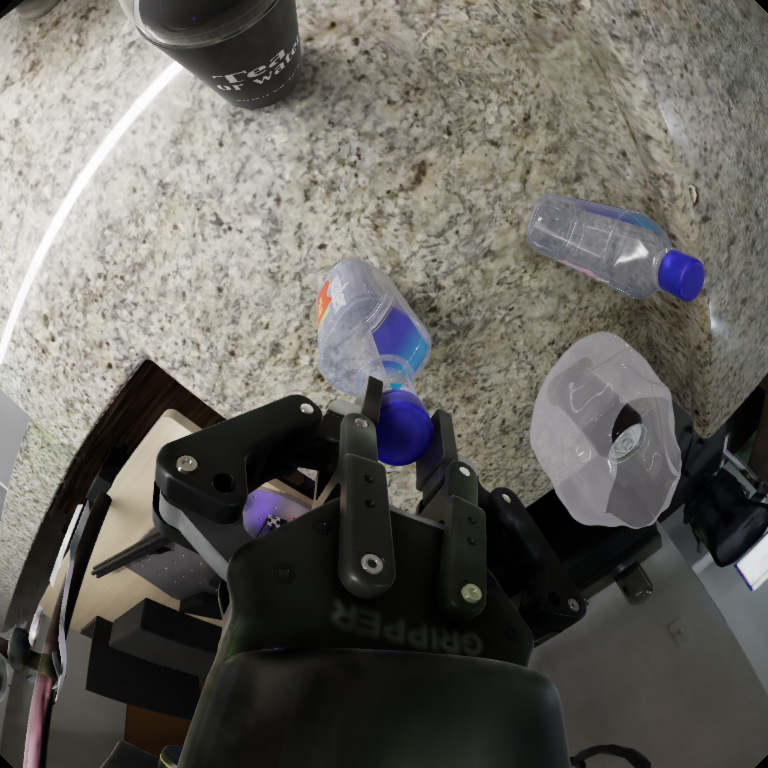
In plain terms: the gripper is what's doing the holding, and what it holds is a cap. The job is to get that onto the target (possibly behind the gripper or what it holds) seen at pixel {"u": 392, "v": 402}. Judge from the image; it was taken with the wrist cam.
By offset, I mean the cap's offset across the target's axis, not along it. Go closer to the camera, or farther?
Closer.
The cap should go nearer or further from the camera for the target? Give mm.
Nearer, 3.1 mm.
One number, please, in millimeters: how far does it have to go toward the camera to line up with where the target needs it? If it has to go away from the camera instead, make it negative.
+3.1 mm
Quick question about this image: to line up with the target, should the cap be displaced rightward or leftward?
It should be displaced rightward.
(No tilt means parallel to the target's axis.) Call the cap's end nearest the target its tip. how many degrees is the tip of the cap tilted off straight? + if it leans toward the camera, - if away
-19°
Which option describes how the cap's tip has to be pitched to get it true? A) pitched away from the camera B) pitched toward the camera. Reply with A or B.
B
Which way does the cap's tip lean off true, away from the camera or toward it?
Away
